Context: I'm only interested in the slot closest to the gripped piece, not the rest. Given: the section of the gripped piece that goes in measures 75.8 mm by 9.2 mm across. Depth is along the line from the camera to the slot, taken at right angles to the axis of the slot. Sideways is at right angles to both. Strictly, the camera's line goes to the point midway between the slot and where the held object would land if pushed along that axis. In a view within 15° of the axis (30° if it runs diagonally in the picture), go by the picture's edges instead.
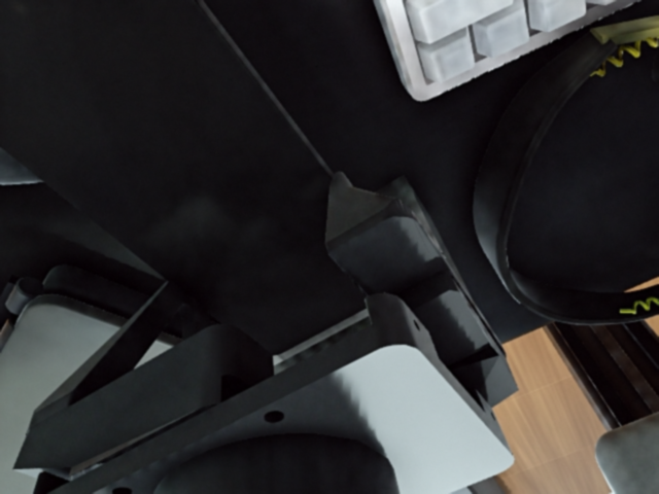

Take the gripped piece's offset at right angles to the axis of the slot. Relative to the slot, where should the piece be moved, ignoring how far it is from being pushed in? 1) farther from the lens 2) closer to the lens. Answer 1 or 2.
1
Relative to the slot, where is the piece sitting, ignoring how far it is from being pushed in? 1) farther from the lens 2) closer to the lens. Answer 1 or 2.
2
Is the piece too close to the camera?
Yes.
